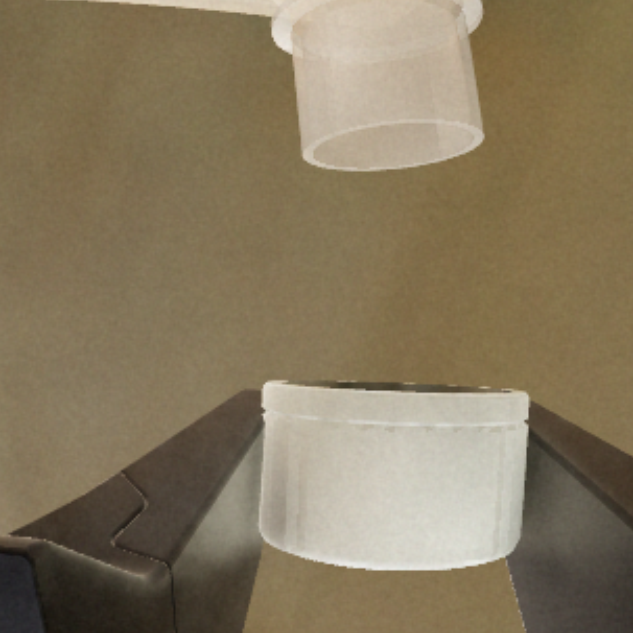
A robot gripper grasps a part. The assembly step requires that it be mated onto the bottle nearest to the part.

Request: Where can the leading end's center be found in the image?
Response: x=396, y=386
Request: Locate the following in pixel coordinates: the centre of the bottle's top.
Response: x=393, y=147
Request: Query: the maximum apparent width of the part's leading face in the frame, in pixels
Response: 266
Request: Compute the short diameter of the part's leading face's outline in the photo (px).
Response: 11
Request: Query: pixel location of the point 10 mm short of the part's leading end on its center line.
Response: x=392, y=468
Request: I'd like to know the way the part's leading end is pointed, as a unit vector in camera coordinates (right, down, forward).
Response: [0.04, -1.00, 0.03]
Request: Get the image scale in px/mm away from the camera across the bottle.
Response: 2.0
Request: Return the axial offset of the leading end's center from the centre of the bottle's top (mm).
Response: 31.8
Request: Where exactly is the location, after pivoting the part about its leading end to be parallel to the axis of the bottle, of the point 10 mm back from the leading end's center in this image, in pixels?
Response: x=402, y=468
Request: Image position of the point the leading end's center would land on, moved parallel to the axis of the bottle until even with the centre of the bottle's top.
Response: x=371, y=133
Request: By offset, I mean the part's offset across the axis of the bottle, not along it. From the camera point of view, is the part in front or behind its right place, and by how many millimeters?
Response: In front, 8.0 mm
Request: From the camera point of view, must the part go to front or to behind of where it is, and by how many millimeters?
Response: To behind, 8.0 mm
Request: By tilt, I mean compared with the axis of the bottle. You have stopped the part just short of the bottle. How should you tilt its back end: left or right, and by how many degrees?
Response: Right, 7°
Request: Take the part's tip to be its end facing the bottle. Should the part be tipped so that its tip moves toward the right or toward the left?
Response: Its tip should move toward the left.
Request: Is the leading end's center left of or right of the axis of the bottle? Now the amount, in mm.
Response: 2.7 mm left
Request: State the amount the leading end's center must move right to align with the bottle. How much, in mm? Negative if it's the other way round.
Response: 2.7
